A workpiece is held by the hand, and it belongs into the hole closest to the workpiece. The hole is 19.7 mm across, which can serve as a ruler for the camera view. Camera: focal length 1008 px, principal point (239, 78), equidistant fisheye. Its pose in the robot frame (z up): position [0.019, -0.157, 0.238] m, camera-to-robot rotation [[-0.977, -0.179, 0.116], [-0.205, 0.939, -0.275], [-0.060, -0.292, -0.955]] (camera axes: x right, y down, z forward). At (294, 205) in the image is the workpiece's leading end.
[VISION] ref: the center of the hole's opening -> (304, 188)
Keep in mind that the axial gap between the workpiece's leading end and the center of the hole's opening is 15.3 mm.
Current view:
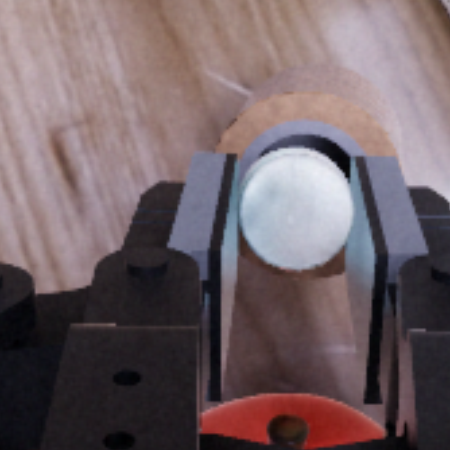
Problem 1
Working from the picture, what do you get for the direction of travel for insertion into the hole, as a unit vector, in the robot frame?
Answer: [0.00, -0.45, -0.89]

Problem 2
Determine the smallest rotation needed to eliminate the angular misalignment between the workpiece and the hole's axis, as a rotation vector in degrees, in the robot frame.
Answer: [-14, 3, -2]

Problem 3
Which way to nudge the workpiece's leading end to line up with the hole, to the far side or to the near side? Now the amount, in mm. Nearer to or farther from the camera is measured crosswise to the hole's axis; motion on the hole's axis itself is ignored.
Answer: far side, 1 mm

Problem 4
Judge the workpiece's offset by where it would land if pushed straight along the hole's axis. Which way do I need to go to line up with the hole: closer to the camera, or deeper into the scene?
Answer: Deeper into the scene.

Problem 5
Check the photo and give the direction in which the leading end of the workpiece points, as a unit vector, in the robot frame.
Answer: [0.07, -0.22, -0.97]

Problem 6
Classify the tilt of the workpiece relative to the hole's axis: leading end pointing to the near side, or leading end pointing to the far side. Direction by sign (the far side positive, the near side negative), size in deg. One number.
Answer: 14.8

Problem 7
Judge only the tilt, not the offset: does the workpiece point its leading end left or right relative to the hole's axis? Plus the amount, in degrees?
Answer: left, 2.1°

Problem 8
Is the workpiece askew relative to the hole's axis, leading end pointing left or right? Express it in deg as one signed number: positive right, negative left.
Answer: -2.1
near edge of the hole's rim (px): (321, 136)
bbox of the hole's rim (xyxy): [248, 133, 361, 242]
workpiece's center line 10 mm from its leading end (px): (295, 209)
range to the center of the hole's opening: 17.6 cm
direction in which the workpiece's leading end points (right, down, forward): [0.04, 0.07, 1.00]
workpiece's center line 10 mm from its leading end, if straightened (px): (288, 224)
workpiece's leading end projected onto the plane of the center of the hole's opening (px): (302, 179)
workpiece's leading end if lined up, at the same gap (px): (296, 214)
